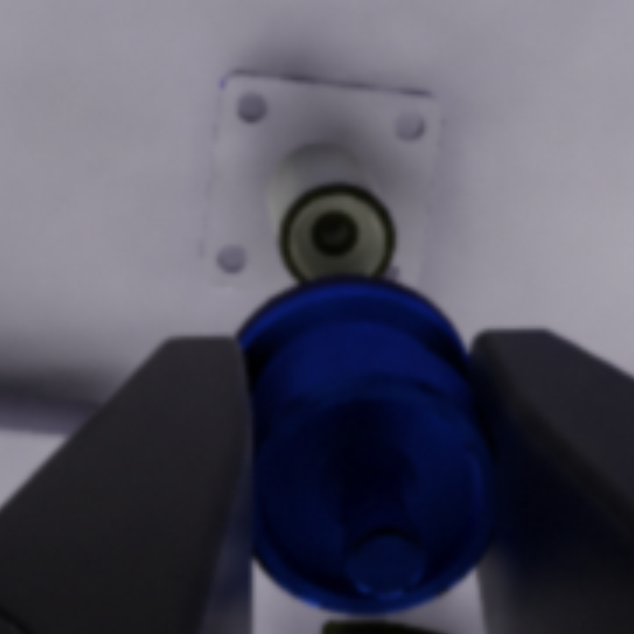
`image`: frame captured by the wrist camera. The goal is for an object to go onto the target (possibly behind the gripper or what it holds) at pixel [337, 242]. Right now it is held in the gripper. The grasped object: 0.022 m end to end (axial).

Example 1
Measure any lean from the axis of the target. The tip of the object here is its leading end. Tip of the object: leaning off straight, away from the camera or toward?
Toward
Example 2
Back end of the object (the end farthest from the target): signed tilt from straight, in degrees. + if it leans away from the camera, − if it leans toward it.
3°
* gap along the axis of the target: 30 mm
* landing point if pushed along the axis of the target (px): [305, 250]
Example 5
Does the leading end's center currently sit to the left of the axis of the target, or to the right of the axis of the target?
left
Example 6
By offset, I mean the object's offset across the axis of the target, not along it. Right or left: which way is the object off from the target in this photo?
It's off to the left.
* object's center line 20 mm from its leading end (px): [382, 543]
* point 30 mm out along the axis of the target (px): [382, 375]
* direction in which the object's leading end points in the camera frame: [0.01, -0.33, 0.94]
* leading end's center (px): [343, 388]
